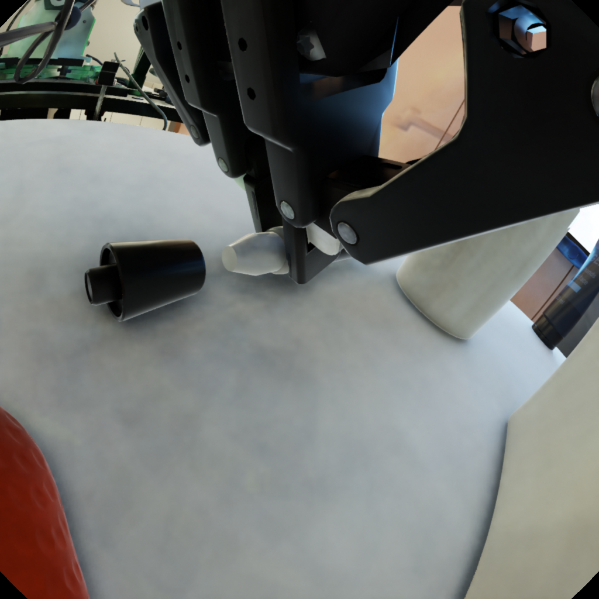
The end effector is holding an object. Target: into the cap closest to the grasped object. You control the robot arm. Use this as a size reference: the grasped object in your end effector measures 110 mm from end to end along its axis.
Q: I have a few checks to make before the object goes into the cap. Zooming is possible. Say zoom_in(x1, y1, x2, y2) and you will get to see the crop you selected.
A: zoom_in(150, 190, 300, 340)
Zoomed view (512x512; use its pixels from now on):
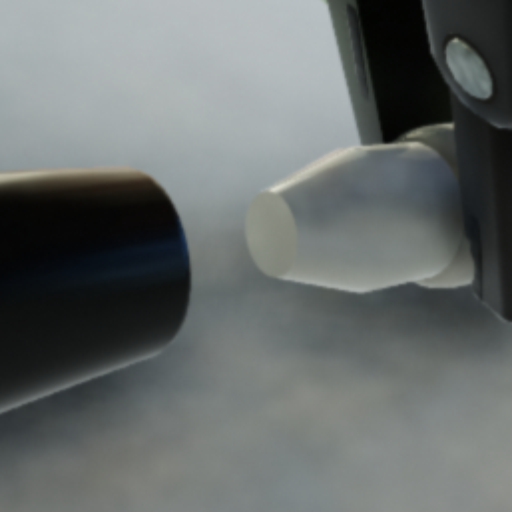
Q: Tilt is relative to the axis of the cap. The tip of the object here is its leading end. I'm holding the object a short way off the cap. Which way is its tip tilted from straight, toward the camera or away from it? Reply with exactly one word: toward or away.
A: away
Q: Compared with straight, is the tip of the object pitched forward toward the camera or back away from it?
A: The tip is pitched back away from the camera.
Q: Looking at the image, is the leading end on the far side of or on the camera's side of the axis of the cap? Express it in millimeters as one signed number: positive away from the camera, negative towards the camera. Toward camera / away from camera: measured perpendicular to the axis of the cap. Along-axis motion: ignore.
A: -0.3
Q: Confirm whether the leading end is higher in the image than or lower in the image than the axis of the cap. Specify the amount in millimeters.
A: higher, 0.3 mm
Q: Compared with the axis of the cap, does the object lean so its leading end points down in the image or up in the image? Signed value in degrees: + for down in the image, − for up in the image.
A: 0
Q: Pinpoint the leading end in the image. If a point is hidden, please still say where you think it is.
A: [270, 234]
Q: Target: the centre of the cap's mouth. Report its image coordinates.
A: [137, 261]
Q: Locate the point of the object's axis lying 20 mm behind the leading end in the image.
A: [422, 208]
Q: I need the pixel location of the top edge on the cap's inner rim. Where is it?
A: [123, 172]
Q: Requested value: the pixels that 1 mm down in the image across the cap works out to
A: 12.2
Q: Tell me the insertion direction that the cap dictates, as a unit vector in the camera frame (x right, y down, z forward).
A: [-0.57, 0.23, -0.79]
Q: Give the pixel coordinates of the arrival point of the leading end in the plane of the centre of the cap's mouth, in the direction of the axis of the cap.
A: [138, 257]
